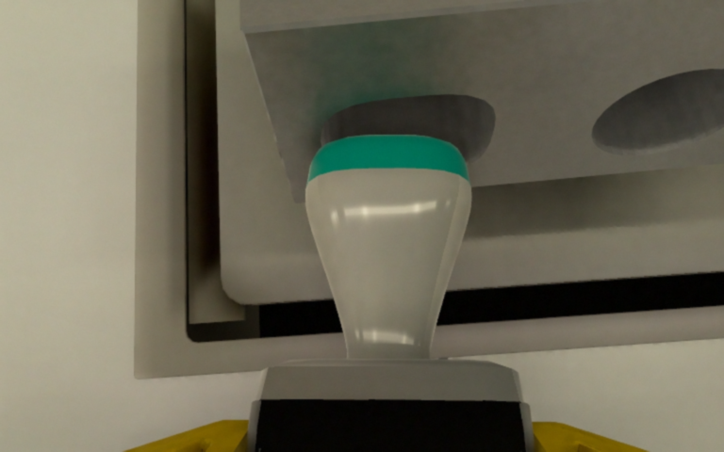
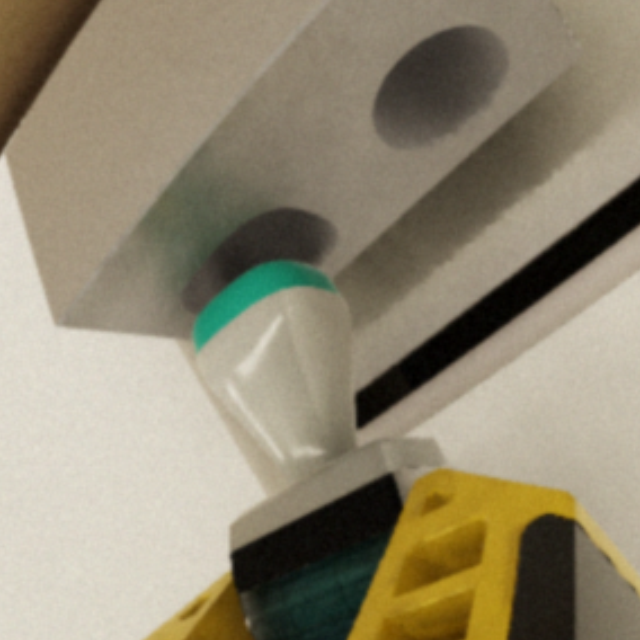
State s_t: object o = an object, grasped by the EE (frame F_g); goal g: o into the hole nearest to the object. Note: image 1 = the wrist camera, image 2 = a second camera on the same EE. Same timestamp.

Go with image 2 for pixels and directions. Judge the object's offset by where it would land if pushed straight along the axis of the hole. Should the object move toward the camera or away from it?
toward
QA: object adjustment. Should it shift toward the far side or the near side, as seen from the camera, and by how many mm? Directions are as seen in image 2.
Near side, 2.2 mm
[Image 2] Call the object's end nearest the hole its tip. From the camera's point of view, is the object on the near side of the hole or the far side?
The far side.
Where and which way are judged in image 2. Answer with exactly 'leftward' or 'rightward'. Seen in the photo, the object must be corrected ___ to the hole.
rightward
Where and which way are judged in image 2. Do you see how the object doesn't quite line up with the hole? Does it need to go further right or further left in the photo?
It needs to go further right.
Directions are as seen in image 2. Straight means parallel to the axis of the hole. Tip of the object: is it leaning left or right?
Right.
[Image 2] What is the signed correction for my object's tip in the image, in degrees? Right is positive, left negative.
-5°
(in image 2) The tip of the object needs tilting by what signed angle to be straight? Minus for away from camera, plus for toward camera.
-2°
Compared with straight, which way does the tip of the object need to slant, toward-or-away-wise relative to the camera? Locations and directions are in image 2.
Away from the camera
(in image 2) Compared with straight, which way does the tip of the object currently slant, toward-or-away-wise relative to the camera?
Toward the camera
